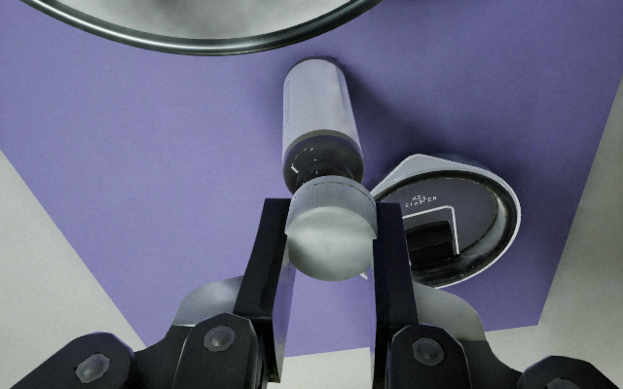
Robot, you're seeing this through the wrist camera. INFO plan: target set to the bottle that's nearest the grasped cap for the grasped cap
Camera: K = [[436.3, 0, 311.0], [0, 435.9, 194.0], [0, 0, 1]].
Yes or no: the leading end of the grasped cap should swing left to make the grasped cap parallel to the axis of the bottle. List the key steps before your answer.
Leading end at (332, 213)
10 mm back along its center line: (331, 237)
If it were straight, that would be at (336, 242)
The difference has a component of 4.7 px left
At about 4.39 px/mm, that's 4.7 / 4.39 = 1.1 mm
Its back end leans asin(1.1 / 10) = 6° that way, so its leading end points right
Final answer: Yes

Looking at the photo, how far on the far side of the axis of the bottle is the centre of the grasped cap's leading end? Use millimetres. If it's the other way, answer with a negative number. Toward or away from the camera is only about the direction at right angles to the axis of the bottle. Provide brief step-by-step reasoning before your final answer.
Leading end at (332, 213), bottle at (326, 194)
Gap along the axis ≈ 12.7 mm
Pushed straight on, it lands at (328, 181)
Its miss has a component of 12.3 px towards the camera
Scale that way ≈ 2.84 px/mm
Offset = 12.3 / 2.84 = 4.3 mm
Final answer: -4.3

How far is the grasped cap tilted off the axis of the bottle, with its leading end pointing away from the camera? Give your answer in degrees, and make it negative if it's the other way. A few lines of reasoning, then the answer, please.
Leading end at (332, 213)
10 mm back along its center line: (331, 237)
If it were straight, that would be at (336, 242)
The difference has a component of 5.2 px towards the camera
At about 3.05 px/mm, that's 5.2 / 3.05 = 1.7 mm
Its back end leans asin(1.7 / 10) = 10° that way, so its leading end points away from the camera
Final answer: 10

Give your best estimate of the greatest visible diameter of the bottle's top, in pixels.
59 px

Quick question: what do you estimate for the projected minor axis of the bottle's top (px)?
45 px

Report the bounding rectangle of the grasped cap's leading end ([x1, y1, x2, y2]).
[289, 174, 376, 247]

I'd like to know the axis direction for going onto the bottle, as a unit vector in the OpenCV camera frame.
[-0.04, -0.64, 0.77]

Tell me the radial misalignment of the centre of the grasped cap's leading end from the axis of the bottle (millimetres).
4.5 mm
